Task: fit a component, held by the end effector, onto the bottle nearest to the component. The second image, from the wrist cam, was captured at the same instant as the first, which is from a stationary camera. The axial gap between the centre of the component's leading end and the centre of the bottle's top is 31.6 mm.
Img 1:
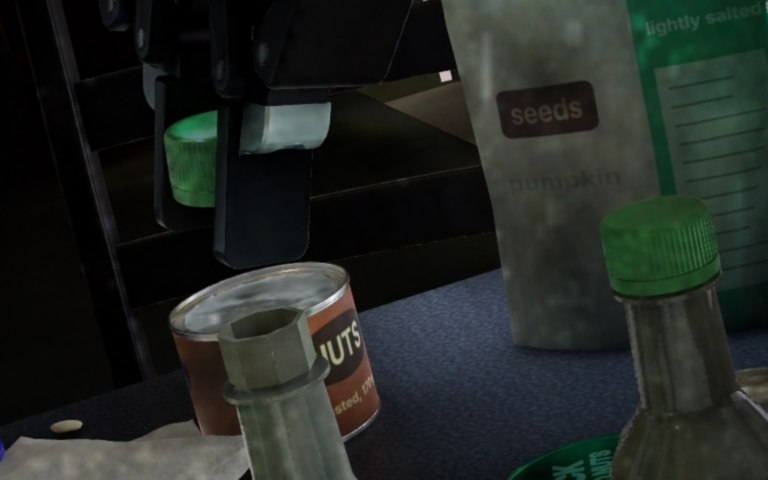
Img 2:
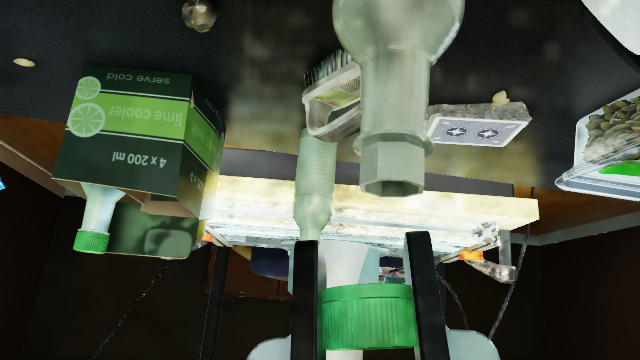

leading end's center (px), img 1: (229, 187)
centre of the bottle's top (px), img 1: (260, 323)
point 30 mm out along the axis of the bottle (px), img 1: (227, 203)
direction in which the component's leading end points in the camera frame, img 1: [0.11, 0.93, 0.35]
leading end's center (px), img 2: (365, 289)
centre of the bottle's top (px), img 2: (391, 189)
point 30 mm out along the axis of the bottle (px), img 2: (388, 286)
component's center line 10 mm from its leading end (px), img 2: (368, 326)
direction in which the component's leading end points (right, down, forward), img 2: [-0.04, -0.93, 0.37]
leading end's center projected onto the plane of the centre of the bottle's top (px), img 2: (370, 184)
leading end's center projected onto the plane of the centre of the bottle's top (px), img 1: (262, 312)
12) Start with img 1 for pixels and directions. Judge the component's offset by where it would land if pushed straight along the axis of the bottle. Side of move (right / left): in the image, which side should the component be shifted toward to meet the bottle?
Left
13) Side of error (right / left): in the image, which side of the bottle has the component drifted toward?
Right
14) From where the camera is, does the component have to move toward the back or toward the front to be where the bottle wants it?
front
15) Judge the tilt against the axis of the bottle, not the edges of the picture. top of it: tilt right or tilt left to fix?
left
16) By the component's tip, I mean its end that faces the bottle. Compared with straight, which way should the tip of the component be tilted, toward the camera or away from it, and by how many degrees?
Toward the camera, 5°
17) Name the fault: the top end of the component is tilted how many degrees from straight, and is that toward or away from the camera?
5 degrees toward the camera
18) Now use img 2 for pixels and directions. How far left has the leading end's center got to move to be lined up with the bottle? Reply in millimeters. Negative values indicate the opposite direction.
-6.5
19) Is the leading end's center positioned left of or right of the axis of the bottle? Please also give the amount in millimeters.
6.5 mm left
